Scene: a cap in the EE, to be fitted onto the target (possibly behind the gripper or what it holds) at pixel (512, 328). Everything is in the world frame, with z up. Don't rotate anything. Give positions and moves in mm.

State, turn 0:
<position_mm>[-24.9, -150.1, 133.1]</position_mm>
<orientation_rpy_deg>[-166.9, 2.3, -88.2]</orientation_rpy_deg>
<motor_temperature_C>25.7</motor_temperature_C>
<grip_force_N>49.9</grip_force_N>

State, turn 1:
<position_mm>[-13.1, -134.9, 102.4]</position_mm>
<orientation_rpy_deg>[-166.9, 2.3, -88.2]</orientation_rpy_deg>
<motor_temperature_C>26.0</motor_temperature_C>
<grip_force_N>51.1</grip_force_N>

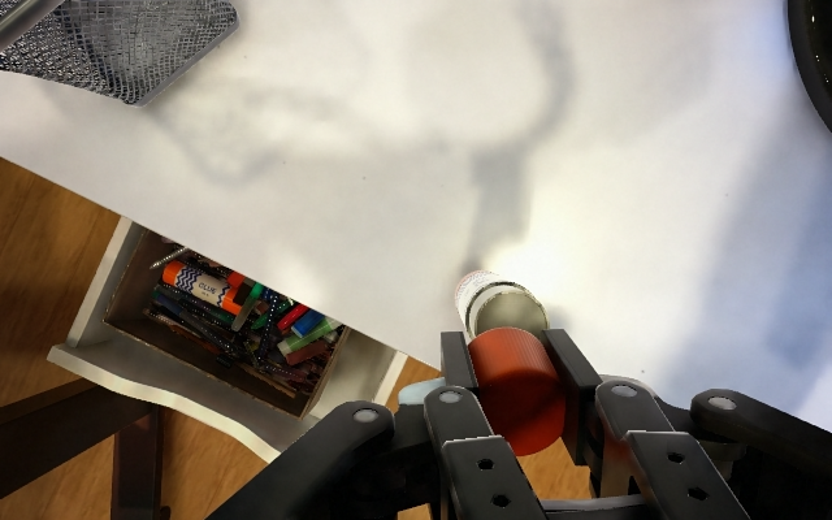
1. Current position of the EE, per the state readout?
[-13.1, -134.9, 102.4]
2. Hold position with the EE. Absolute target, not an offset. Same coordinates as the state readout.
[-13.1, -134.9, 102.4]
